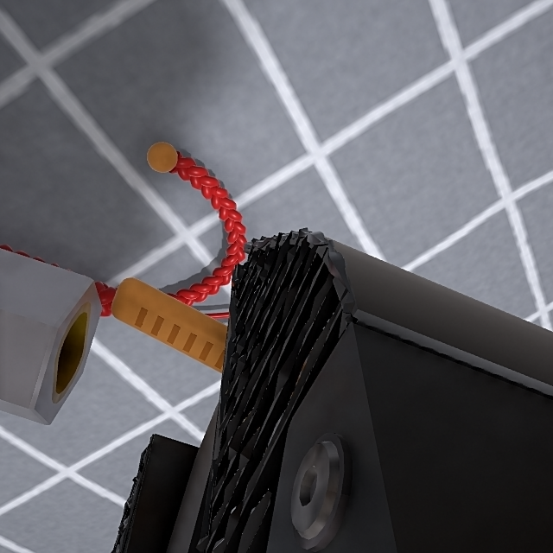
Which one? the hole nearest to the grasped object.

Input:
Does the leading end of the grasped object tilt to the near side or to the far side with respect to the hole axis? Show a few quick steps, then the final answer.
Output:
If it were straight, the grasped object would be seen about 77° from end-on
It's seen about 80° from end-on
Its rear end leans 80 - 77 = 3° to the far side, so its leading end points to the near side
Final answer: near side

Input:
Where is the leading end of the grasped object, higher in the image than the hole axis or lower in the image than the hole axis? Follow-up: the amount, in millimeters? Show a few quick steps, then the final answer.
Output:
Leading end at (116, 293), hole at (71, 353)
Gap along the axis ≈ 2.2 mm
Pushed straight in, it lands at (101, 288)
Its miss has a component of 70.8 px toward the top of the picture
Scale that way ≈ 7.17 px/mm
Offset = 70.8 / 7.17 = 9.9 mm
Final answer: 9.9 mm higher

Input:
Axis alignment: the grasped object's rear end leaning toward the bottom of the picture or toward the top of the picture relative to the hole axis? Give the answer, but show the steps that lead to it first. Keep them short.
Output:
Leading end at (116, 293)
10 mm back along its center line: (177, 325)
If it were straight, that would be at (181, 314)
The difference has a component of 11.2 px toward the bottom of the picture
At about 6.91 px/mm, that's 11.2 / 6.91 = 1.6 mm
Its rear end leans asin(1.6 / 10) = 9° that way, so its leading end points toward the top of the picture
Final answer: down

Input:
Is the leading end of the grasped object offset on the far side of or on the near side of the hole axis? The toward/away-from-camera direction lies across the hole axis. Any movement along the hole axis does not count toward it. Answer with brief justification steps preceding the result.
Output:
Leading end at (116, 293), hole at (71, 353)
Gap along the axis ≈ 2.2 mm
Pushed straight in, it lands at (101, 288)
Its miss has a component of 5.7 px to the far side
Scale that way ≈ 1.79 px/mm
Offset = 5.7 / 1.79 = 3.2 mm
Final answer: far side
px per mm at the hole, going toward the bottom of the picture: 7.4
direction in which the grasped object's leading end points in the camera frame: [-0.88, -0.47, -0.04]
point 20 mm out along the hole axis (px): (210, 398)
